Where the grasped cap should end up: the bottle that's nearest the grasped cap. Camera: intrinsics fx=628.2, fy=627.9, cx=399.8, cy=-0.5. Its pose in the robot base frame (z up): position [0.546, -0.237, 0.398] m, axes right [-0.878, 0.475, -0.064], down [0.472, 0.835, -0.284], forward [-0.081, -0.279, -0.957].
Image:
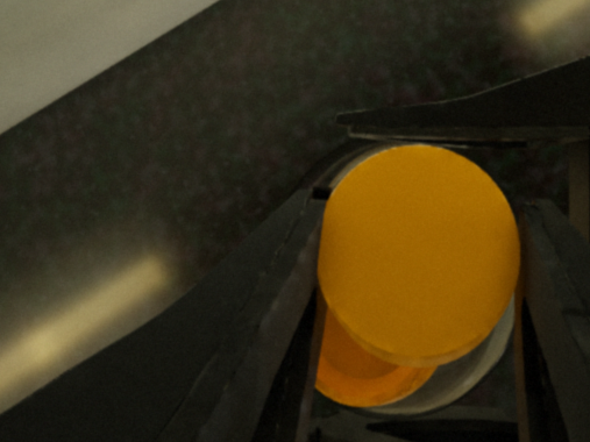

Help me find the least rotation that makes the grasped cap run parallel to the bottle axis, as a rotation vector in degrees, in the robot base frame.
[-13, 9, 0]
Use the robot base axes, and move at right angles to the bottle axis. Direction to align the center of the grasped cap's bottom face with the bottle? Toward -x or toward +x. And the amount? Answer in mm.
15 mm +x
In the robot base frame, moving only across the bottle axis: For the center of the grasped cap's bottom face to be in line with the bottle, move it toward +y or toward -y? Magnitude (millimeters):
6 mm +y
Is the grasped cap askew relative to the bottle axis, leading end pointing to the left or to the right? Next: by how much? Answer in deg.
1.9° left
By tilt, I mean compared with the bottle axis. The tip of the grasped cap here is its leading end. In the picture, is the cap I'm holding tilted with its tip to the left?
Yes
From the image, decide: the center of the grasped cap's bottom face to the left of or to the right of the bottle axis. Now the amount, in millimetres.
10 mm right
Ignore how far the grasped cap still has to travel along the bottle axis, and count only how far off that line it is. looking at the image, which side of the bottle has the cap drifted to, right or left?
right
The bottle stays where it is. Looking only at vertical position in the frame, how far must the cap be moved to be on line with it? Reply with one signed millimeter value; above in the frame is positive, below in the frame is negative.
-12 mm
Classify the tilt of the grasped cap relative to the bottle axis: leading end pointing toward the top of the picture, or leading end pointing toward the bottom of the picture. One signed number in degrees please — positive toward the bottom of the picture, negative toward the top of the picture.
16.3
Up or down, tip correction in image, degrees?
Up 16.3°
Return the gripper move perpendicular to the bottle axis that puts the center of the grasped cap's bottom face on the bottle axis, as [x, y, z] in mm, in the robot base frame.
[14.9, 5.8, 0.0]
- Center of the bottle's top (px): [361, 325]
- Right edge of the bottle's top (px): [434, 326]
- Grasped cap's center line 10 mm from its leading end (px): [417, 245]
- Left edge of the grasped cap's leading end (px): [324, 258]
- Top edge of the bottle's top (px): [362, 248]
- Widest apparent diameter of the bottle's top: 160 px
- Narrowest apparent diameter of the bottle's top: 142 px
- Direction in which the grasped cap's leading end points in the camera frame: [0.03, 0.54, 0.84]
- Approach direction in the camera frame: [0.06, 0.28, 0.96]
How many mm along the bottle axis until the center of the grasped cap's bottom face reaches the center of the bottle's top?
Hard to tell when looking along the axis: roughly 3 to 16 mm. A look from the side would settle it.
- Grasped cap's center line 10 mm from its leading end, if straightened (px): [414, 267]
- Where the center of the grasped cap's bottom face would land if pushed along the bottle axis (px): [420, 250]
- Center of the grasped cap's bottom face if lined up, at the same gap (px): [349, 346]
